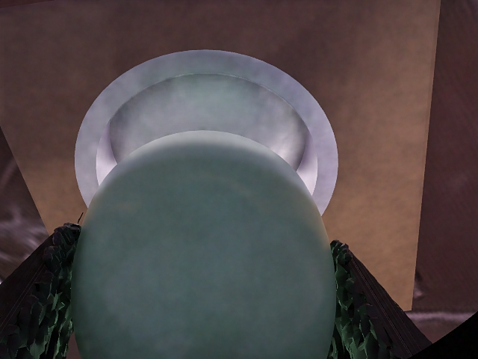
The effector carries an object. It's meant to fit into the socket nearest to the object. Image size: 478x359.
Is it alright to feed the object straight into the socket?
Not yet. Swing the object's tail end 18 deg away from the camera, pivoting on its leading end. Shift the object 4 mm towards the camera. Then slide it straight in.
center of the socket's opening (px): x=208, y=176
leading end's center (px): x=204, y=247
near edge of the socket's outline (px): x=211, y=72
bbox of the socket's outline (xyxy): [96, 72, 317, 258]
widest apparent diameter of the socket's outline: 221 px
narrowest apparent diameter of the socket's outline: 185 px
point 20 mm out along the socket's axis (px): x=206, y=218
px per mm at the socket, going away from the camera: 2.8
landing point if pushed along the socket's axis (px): x=206, y=187
